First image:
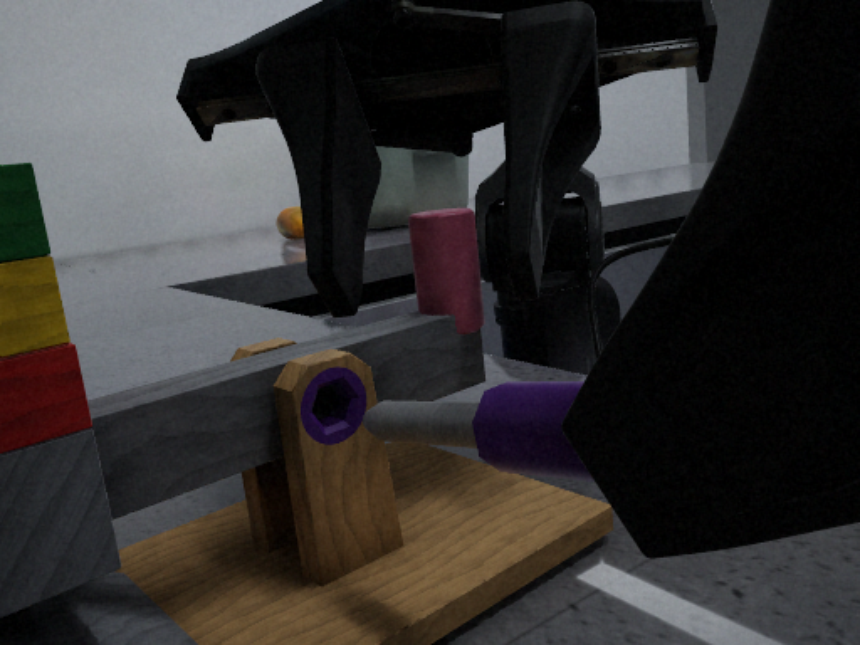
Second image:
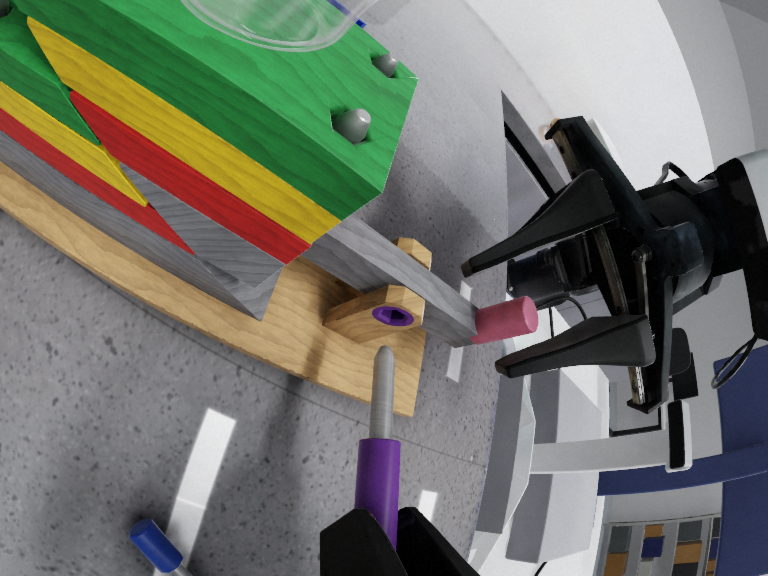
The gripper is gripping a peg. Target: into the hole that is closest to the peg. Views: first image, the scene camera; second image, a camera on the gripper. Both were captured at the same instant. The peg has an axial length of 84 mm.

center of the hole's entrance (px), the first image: (334, 405)
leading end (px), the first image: (370, 420)
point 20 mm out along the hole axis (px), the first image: (390, 423)
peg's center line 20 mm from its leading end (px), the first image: (436, 423)
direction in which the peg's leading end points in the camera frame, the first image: [-0.67, 0.06, 0.74]
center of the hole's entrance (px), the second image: (392, 316)
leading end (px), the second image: (385, 347)
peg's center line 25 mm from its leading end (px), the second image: (381, 410)
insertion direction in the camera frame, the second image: [0.19, -0.84, 0.50]
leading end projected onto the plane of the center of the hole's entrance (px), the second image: (391, 316)
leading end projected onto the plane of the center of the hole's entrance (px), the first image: (333, 408)
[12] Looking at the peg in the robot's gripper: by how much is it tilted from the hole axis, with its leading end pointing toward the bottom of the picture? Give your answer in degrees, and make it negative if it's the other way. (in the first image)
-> 9
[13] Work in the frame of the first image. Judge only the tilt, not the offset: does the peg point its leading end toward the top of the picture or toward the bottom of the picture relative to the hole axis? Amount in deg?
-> 9° down
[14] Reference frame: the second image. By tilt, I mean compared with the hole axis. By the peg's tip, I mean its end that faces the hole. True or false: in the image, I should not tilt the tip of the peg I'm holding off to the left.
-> True
